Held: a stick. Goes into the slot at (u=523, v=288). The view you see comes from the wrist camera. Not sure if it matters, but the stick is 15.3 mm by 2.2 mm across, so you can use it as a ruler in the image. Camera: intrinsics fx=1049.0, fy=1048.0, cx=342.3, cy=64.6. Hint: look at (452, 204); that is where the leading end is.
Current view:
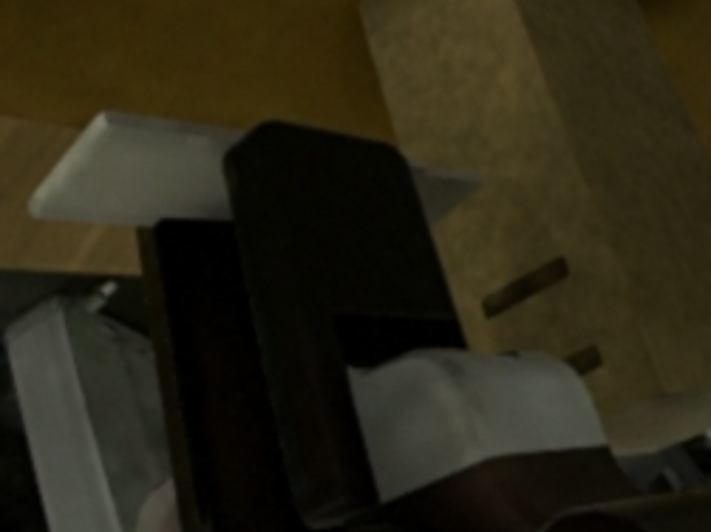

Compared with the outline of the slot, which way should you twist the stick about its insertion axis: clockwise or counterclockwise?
Twist it clockwise.

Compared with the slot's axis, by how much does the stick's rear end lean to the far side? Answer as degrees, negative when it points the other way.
-1

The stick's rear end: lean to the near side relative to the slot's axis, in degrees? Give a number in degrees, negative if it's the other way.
1

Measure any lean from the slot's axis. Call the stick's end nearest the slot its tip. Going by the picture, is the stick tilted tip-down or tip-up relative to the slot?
tip-up

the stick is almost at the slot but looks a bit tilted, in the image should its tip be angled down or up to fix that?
its tip should be angled down.

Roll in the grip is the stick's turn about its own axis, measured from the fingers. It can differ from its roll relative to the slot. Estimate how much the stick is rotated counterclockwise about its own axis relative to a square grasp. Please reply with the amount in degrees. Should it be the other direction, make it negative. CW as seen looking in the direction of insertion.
7

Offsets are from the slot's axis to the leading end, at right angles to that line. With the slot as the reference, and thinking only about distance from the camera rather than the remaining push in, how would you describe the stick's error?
Closer to the camera than the target

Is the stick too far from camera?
No
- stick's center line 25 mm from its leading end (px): (309, 189)
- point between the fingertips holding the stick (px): (265, 181)
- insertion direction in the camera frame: [0.73, 0.20, 0.65]
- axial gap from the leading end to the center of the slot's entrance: 21 mm
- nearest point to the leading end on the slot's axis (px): (424, 279)
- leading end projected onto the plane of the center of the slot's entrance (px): (550, 220)
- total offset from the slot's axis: 11 mm
